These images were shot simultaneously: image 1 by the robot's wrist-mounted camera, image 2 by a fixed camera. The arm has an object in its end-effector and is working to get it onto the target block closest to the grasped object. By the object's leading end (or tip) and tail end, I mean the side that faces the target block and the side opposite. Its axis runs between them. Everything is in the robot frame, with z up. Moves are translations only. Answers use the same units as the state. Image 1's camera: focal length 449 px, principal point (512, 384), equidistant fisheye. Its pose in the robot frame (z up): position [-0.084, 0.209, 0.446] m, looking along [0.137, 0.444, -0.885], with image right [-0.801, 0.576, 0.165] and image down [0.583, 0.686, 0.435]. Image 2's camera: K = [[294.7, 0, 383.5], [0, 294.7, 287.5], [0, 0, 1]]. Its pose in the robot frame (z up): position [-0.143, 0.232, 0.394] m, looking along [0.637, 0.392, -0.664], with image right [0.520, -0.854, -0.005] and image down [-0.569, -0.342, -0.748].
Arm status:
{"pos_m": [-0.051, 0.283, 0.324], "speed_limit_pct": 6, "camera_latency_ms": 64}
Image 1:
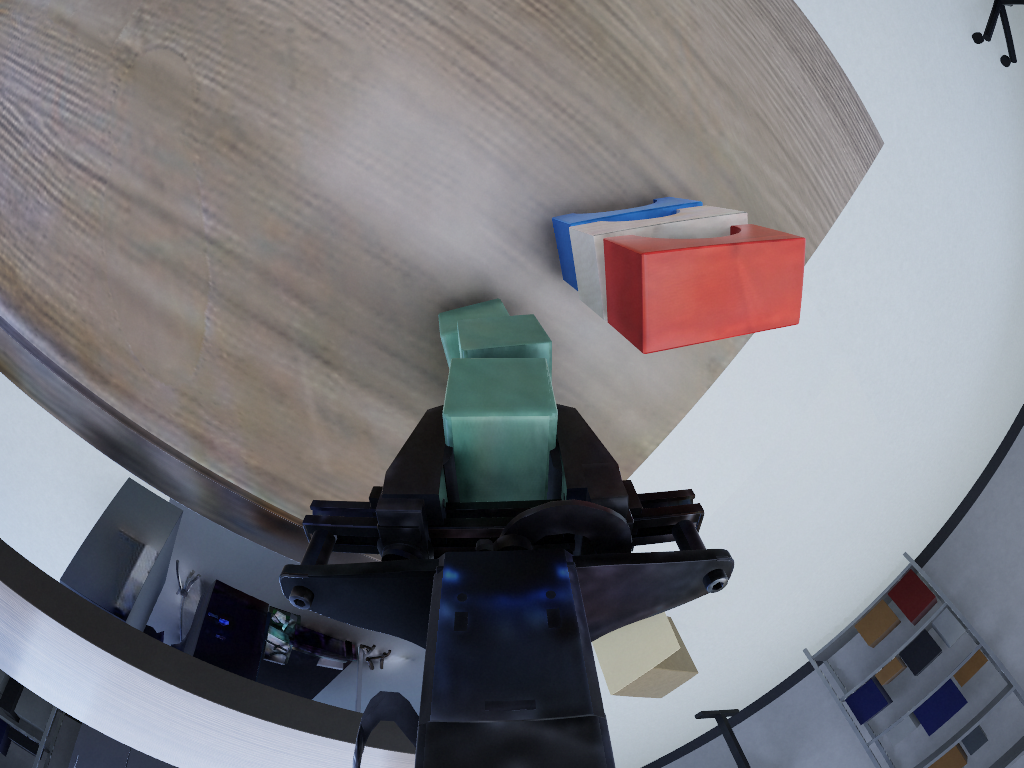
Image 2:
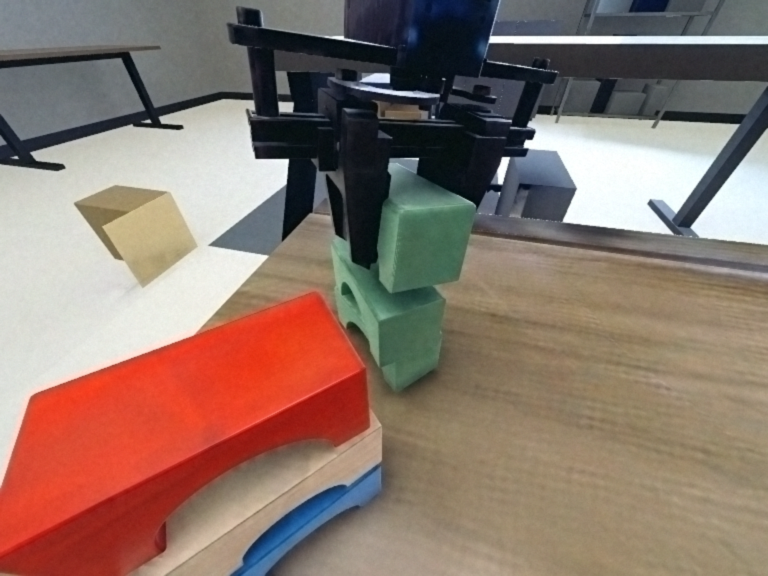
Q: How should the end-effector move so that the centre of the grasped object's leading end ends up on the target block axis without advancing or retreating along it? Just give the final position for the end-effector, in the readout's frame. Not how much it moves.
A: [-0.055, 0.286, 0.324]
